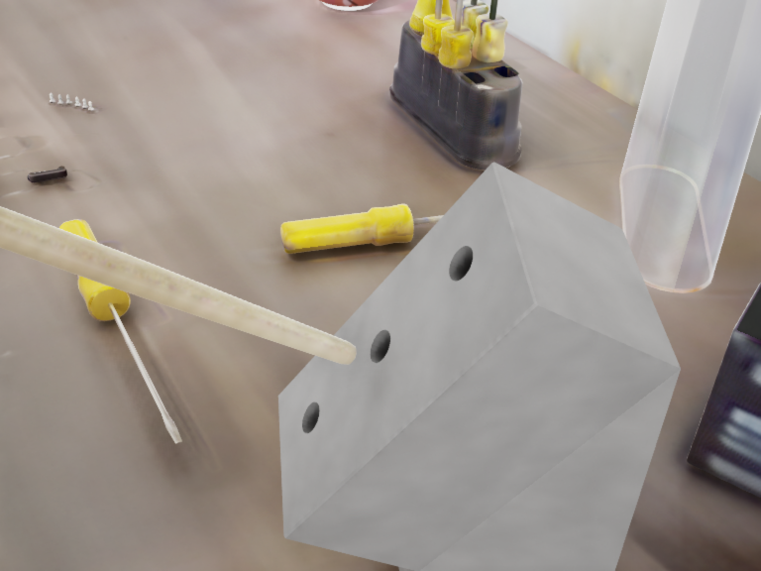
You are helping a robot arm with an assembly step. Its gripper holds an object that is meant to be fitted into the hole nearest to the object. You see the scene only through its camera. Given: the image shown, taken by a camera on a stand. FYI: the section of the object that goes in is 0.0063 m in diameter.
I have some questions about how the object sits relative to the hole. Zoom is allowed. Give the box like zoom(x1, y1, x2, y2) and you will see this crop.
zoom(230, 270, 440, 480)
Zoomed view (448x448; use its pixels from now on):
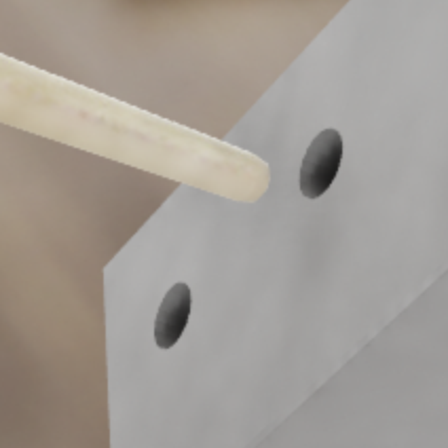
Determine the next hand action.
Move the object 4.4 mm toward the top of the picture and 1.0 mm to the far side. Then push it straight in.
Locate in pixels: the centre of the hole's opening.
(320,163)
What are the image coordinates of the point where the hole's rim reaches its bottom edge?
(307,198)
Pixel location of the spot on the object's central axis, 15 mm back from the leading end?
(147,141)
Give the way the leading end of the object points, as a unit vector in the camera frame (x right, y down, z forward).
[0.82, 0.34, 0.46]
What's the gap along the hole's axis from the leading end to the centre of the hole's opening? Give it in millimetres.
6.4 mm
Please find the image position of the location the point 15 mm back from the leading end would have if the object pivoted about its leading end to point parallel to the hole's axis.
(147,141)
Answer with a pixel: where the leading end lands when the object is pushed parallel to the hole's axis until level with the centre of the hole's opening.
(311,201)
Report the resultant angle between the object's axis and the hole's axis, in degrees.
0°
